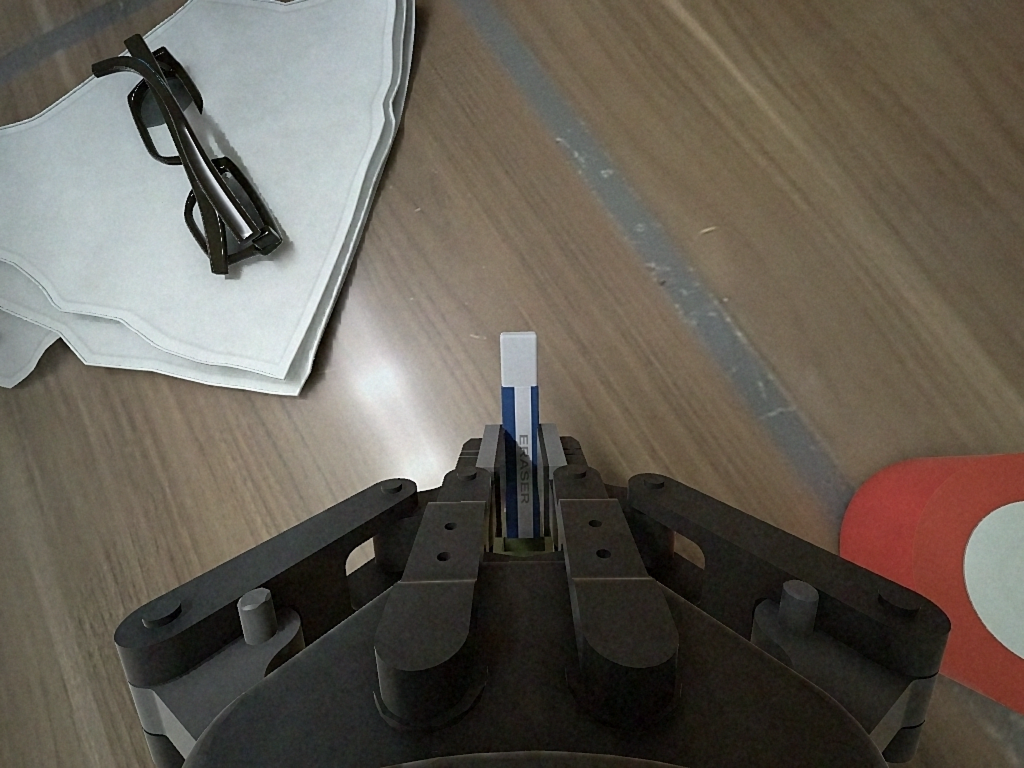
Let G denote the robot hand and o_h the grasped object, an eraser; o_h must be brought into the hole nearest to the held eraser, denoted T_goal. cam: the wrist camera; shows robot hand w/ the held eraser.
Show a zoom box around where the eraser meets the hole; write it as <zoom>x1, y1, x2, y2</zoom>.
<zoom>420, 380, 620, 580</zoom>
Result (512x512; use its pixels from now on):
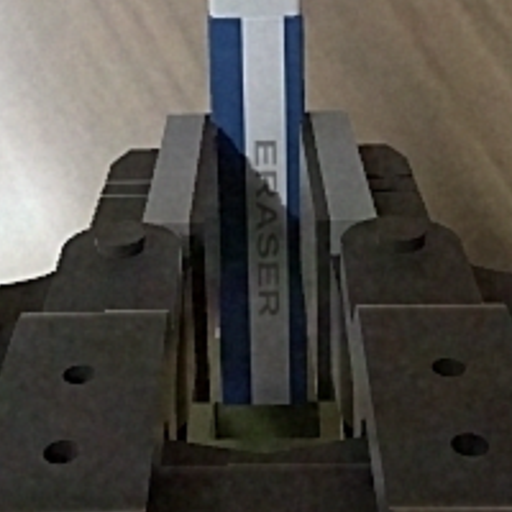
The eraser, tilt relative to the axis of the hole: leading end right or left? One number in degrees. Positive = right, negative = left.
-1
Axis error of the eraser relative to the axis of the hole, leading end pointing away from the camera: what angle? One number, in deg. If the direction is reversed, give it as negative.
7
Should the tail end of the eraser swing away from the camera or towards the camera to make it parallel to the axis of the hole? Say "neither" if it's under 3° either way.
away
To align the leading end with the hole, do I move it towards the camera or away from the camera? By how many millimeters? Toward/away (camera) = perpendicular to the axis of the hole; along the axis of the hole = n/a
4.8 mm towards
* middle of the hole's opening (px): (265, 419)
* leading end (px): (264, 391)
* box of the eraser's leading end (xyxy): [221, 375, 308, 407]
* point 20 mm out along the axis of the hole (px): (259, 285)
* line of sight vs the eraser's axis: 56°
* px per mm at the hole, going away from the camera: 3.6
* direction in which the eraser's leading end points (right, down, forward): [0.03, 0.96, 0.27]
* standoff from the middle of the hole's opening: 1.8 mm
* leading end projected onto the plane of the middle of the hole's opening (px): (264, 402)
